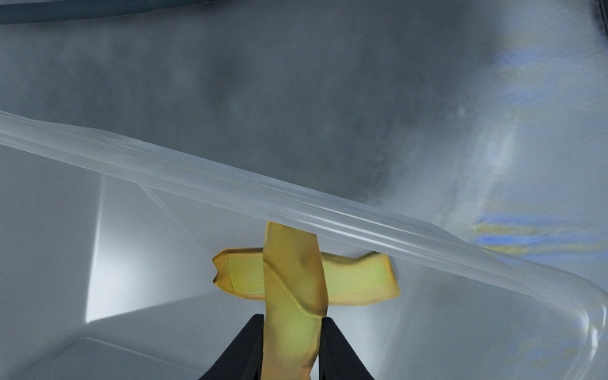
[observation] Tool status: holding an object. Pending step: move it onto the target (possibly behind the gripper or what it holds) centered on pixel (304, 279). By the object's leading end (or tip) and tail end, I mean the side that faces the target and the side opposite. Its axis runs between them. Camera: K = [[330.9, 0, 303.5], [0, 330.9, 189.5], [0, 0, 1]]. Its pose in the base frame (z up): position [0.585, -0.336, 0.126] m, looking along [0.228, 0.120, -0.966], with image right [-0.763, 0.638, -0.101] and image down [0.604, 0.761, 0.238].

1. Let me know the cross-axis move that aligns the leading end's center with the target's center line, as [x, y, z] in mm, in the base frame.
[0.8, 1.7, 0.0]
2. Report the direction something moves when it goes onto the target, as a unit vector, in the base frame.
[0.00, 0.00, -1.00]
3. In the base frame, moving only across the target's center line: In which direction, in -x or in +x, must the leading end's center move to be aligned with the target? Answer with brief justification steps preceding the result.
Move right ≈ 0.8 mm, along [-0.64, 0.77, 0.00]
Move away from the camera ≈ 1.7 mm, along [0.77, 0.64, 0.00]
x: 0.8 × -0.64 + 1.7 × 0.77 = 0.8 mm
Answer: +x
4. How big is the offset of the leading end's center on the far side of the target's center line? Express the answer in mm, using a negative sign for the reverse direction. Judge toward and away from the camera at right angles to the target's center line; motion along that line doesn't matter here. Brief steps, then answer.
Leading end at (292, 322), target at (304, 279)
Gap along the axis ≈ 30.3 mm
Pushed straight on, it lands at (302, 274)
Its miss has a component of 3.9 px towards the camera
Scale that way ≈ 2.26 px/mm
Offset = 3.9 / 2.26 = 1.7 mm
Answer: -1.7
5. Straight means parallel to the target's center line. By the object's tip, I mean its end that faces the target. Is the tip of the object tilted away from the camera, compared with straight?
No
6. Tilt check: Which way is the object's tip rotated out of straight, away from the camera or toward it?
The tip is rotated 6° toward the camera.
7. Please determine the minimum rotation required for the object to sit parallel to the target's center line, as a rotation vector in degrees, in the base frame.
[9, 0, 0]
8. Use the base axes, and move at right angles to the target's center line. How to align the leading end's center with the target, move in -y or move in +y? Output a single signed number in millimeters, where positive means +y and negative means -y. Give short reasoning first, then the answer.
Move right ≈ 0.8 mm, along [-0.64, 0.77, 0.00]
Move away from the camera ≈ 1.7 mm, along [0.77, 0.64, 0.00]
y: 0.8 × 0.77 + 1.7 × 0.64 = 1.7 mm
Answer: 1.7
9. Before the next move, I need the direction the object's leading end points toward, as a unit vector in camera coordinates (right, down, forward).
[-0.01, -0.35, 0.94]
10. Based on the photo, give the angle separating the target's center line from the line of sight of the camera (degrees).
29
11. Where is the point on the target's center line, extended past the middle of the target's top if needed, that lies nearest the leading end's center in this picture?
(294, 327)
